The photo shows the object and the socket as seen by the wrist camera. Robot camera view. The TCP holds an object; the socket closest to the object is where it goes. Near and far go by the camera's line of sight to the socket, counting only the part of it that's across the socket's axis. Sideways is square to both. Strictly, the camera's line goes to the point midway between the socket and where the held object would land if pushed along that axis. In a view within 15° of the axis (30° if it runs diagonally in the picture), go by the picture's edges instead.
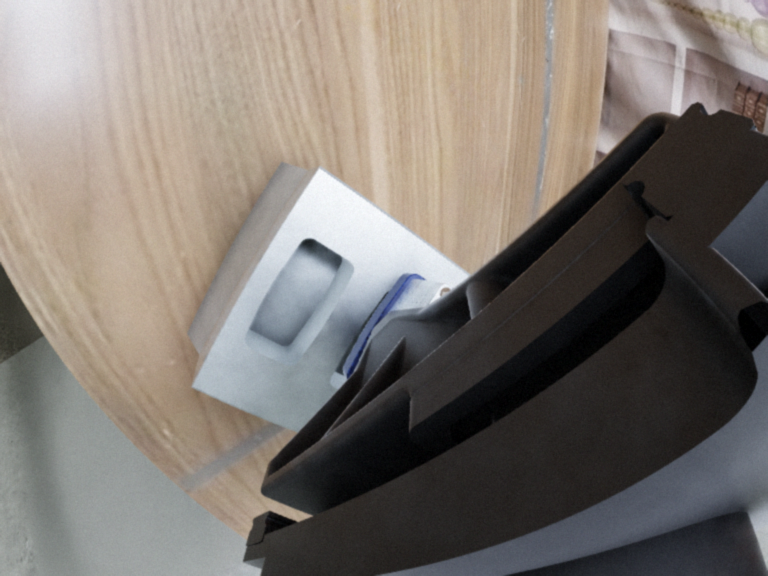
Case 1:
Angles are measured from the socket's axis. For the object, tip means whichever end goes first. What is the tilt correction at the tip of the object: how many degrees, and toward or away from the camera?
10° toward the camera
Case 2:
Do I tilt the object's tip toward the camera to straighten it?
Yes.
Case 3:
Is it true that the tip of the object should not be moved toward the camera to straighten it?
No
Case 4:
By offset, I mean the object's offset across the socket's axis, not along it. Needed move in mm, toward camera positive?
-4.9 mm
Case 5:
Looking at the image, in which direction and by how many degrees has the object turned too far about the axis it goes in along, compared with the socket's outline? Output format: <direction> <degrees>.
clockwise 2
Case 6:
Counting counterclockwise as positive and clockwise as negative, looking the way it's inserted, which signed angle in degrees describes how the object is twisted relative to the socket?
-2°
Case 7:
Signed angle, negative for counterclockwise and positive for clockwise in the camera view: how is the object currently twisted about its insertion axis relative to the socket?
2°
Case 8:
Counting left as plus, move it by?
8.6 mm
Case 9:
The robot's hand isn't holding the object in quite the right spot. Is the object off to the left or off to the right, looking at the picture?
It's off to the right.
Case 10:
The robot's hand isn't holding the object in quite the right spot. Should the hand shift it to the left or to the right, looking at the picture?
It should shift it to the left.
